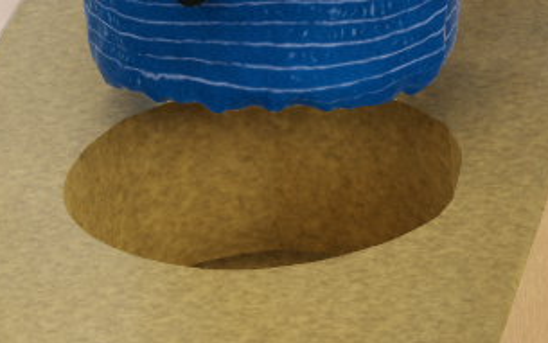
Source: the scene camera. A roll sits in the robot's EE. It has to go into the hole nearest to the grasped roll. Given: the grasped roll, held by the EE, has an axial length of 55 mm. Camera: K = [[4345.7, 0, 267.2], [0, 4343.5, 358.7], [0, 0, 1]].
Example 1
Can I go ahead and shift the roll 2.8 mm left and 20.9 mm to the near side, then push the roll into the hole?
No. Tilt the roll's top 4 degrees to the near side, pivoting on its bottom. Then make that move, and push it straight in.
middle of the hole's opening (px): (265, 173)
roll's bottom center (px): (278, 58)
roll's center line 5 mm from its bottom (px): (277, 22)
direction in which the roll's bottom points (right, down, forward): [0.04, 0.91, 0.42]
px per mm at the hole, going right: 7.9
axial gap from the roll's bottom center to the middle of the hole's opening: 6.0 mm
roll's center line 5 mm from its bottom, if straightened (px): (276, 23)
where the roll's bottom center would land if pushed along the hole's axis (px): (282, 99)
